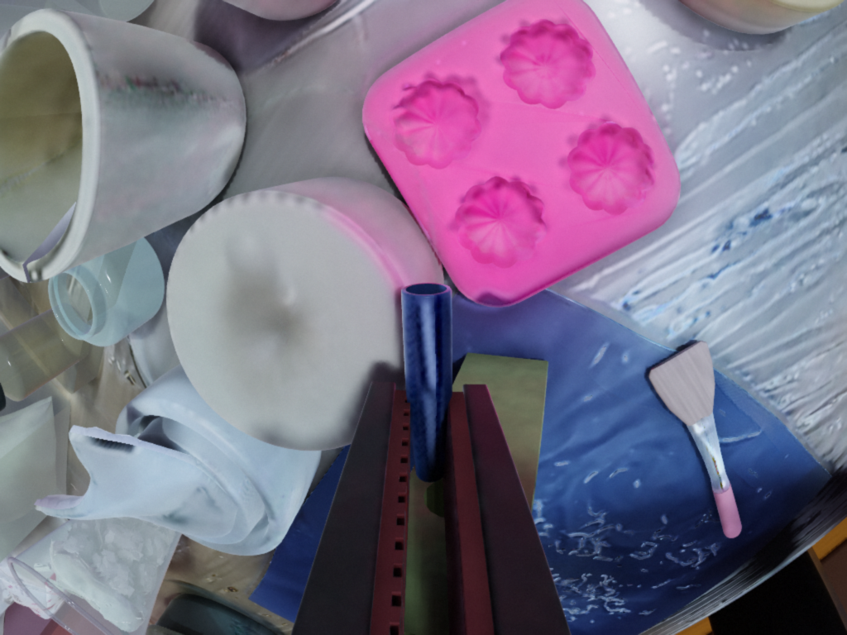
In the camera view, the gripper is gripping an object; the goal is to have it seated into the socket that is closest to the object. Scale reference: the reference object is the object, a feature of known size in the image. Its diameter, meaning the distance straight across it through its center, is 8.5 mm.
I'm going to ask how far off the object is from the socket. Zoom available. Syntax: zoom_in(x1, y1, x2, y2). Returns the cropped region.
zoom_in(250, 350, 520, 620)
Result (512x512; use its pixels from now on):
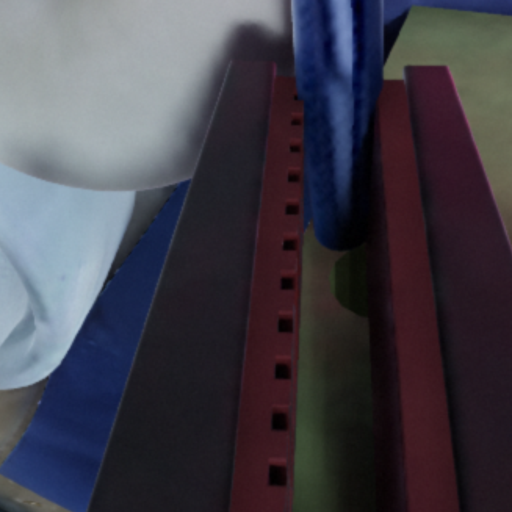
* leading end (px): (343, 239)
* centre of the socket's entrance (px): (385, 279)
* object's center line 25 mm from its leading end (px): (337, 37)
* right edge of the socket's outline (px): (441, 278)
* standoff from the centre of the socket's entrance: 9 mm
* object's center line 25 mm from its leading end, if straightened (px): (341, 43)
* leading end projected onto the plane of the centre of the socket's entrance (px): (343, 292)
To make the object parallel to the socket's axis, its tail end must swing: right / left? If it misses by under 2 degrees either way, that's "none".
none
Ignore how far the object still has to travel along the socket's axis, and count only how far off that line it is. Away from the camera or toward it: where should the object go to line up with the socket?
Away from it
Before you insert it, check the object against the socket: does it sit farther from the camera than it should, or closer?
Closer
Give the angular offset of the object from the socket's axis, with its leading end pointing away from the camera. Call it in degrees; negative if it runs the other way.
-3
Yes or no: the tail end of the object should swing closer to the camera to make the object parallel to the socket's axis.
yes
